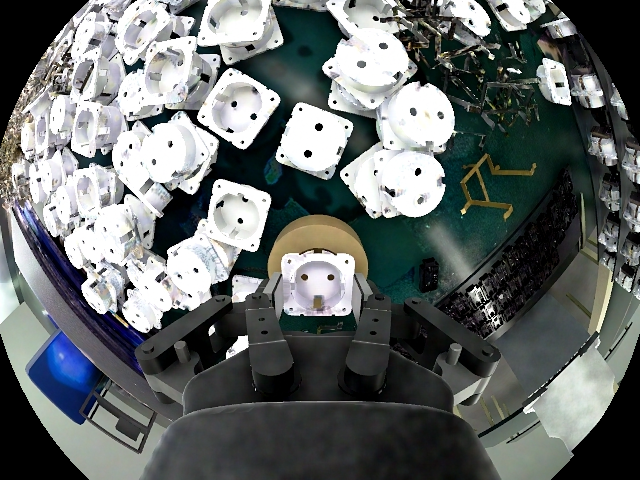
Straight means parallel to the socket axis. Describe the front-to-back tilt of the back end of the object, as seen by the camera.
Leaning toward the camera

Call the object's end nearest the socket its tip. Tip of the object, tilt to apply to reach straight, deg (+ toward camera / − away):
12°
